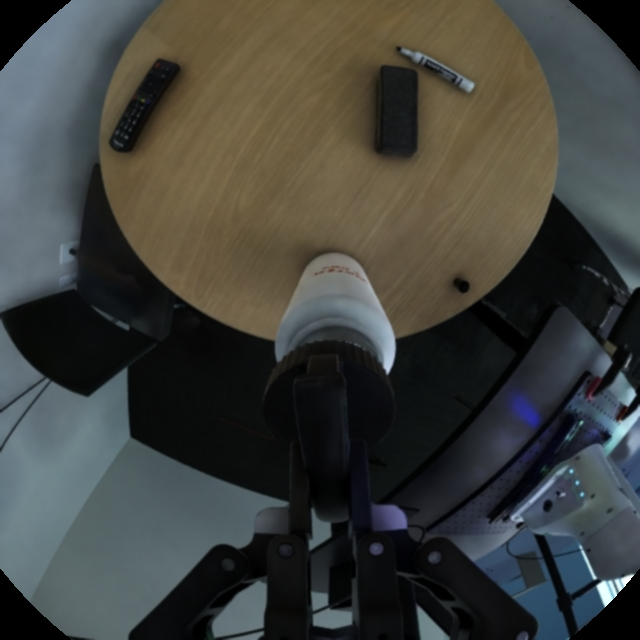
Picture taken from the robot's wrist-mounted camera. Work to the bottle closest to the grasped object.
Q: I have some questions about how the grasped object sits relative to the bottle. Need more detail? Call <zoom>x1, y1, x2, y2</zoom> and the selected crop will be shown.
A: <zoom>180, 280, 460, 560</zoom>
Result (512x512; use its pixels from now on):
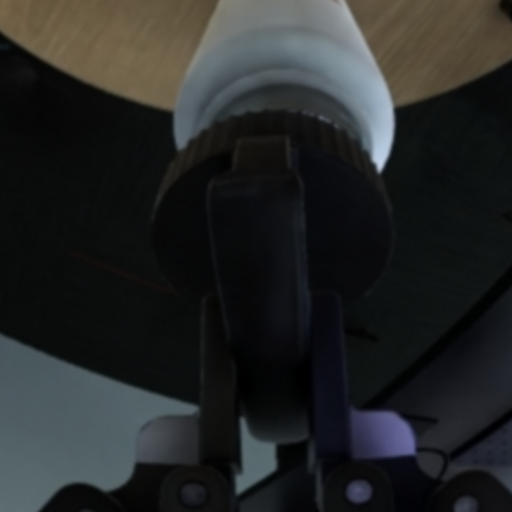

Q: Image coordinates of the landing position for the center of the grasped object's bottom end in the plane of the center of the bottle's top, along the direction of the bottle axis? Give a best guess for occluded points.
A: [273, 173]

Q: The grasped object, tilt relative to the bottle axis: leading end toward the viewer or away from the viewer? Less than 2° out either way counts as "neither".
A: neither

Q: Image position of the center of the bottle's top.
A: [285, 182]

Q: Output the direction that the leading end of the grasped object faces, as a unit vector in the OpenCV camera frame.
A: [0.03, -0.36, 0.93]

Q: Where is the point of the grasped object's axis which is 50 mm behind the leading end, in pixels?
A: [273, 333]

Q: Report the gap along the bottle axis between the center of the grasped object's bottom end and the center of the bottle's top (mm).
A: 19.6 mm

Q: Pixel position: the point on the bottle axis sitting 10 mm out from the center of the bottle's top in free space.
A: [285, 199]

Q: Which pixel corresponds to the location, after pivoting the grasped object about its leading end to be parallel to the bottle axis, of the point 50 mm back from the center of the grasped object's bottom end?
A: [270, 335]

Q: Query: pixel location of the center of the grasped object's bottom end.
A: [273, 208]

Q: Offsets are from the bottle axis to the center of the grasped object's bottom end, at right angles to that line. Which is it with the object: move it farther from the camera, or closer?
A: Move it farther from the camera, 3.7 mm.

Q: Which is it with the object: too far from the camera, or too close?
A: Too close to the camera, 3.7 mm.
